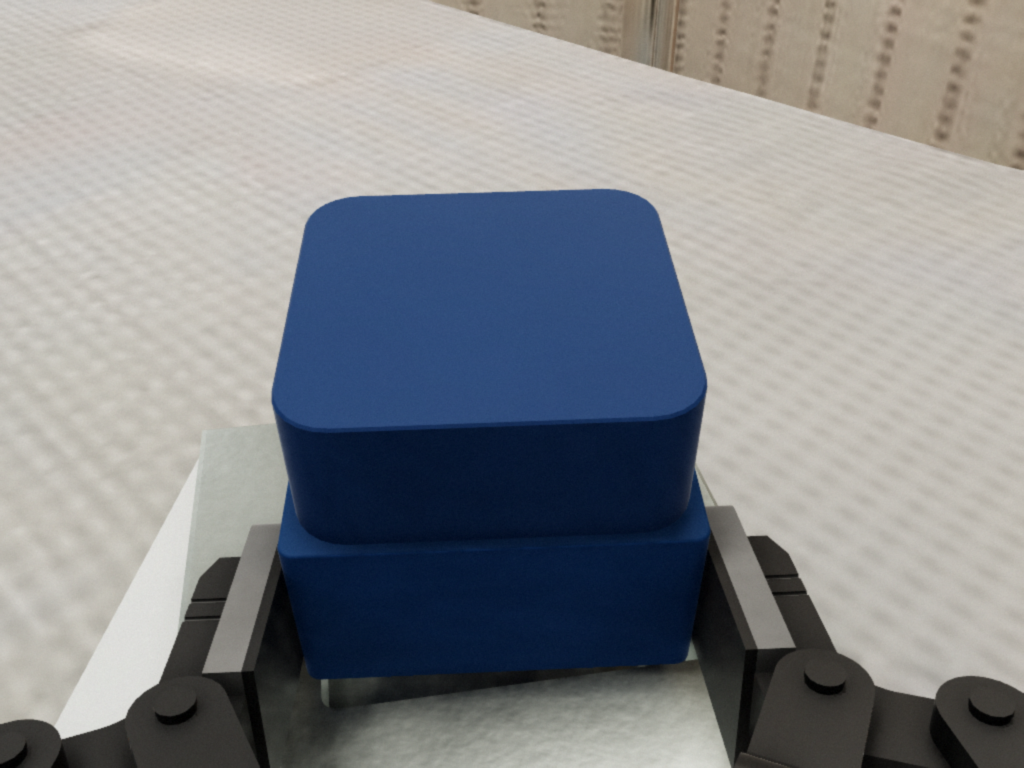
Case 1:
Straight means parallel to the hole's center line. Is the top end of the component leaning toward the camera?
Yes

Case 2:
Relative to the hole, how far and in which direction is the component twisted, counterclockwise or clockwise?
It's twisted 7° clockwise.

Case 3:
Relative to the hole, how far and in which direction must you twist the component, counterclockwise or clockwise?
Twist it 7° counterclockwise.

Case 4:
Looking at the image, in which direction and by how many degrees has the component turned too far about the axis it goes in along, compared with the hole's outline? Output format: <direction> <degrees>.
clockwise 7

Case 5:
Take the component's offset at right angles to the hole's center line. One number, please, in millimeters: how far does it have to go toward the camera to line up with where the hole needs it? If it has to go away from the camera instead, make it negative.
-2.8 mm

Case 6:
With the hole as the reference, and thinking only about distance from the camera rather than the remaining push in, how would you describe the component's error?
Closer to the camera than the target

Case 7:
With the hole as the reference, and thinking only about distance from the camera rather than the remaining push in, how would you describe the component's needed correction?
Further from the camera
